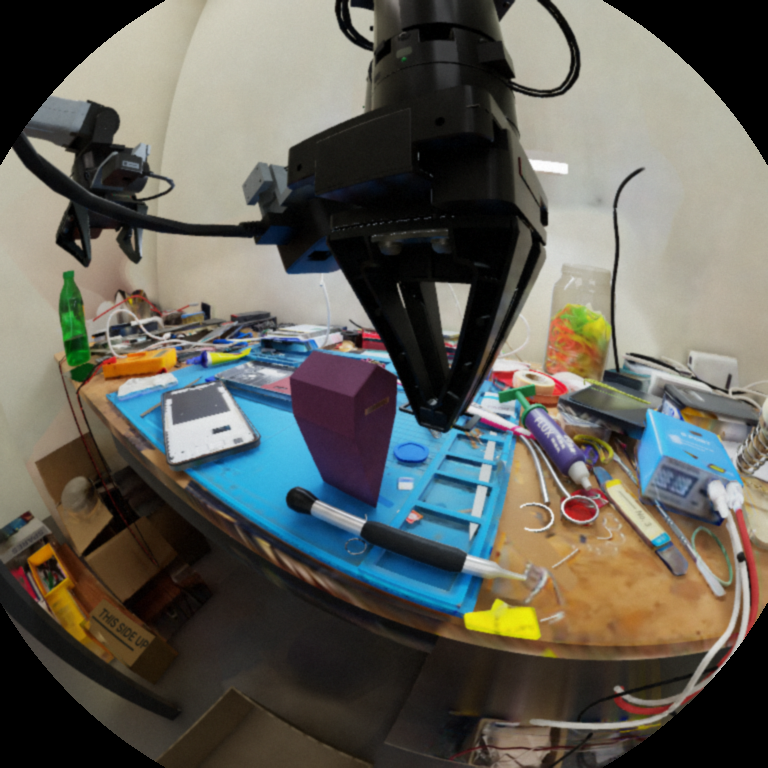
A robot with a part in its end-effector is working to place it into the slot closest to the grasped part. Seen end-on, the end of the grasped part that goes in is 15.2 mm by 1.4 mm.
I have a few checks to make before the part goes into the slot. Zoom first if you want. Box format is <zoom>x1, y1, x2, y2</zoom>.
<zoom>340, 300, 530, 490</zoom>
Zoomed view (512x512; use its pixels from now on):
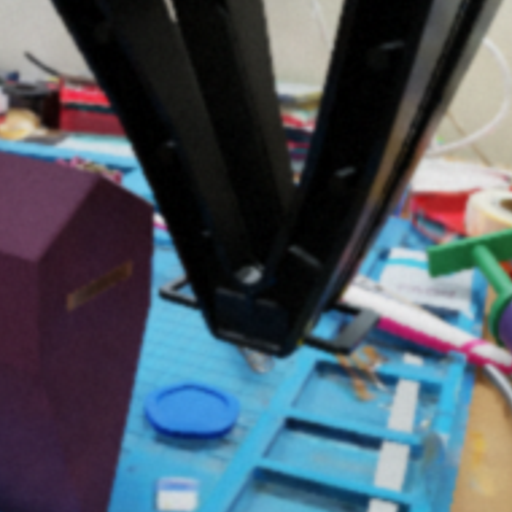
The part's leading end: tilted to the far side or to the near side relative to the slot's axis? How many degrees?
1 degree to the far side
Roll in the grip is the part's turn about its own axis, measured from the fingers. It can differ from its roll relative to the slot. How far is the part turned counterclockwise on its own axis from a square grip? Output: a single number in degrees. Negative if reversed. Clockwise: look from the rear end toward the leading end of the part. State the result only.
-1
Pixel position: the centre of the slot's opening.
(101, 284)
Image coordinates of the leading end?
(179, 279)
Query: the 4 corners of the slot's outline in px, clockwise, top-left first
(72, 293), (127, 263), (126, 276), (72, 307)
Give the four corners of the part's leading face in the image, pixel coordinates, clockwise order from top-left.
(156, 289), (200, 263), (199, 270), (155, 297)
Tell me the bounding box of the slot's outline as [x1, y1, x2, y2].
[72, 263, 127, 307]
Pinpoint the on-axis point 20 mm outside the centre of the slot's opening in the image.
(202, 315)
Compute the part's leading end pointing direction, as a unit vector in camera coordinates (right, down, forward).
[-0.82, -0.22, 0.53]
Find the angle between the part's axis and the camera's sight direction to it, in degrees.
63
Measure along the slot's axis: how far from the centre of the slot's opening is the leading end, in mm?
14.0 mm
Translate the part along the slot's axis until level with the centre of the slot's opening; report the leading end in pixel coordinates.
(109, 260)
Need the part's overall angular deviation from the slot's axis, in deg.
1
